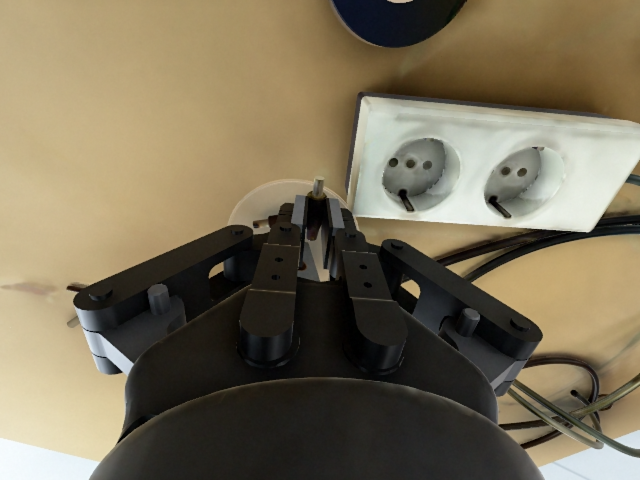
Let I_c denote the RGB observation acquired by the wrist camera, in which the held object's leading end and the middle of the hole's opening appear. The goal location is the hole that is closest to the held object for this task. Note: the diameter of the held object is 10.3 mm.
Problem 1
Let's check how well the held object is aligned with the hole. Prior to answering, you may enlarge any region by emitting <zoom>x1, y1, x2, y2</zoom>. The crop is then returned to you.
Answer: <zoom>250, 150, 400, 300</zoom>
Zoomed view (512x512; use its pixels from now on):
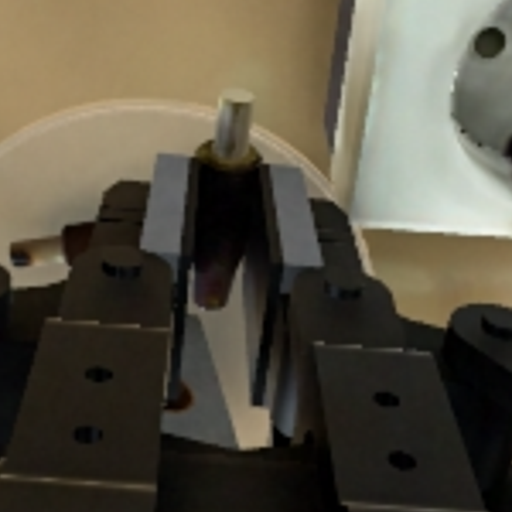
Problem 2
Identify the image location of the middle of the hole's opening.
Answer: [164, 390]
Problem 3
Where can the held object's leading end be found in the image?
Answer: [209, 301]
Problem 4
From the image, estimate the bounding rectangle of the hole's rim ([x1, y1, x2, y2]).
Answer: [136, 371, 191, 411]
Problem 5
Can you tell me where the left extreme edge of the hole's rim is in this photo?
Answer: [137, 378]
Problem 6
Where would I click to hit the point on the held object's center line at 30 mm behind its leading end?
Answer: [231, 143]
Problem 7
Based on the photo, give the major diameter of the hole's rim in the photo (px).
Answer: 58 px
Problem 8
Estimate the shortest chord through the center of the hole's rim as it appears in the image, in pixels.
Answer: 34 px
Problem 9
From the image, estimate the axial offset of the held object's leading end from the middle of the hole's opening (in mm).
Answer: 26 mm
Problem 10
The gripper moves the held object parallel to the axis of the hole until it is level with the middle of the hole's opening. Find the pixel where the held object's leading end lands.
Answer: [158, 413]
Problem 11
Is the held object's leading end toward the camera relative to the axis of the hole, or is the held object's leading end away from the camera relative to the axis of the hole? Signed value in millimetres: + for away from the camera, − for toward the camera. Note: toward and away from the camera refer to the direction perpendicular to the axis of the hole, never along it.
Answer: -7
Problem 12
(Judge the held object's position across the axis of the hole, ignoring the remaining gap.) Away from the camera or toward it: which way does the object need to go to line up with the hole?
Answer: away
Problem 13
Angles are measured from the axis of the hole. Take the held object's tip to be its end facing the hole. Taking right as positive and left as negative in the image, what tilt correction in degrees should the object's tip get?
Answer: -14°
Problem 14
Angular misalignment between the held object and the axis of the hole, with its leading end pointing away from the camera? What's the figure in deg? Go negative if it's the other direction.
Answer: 6
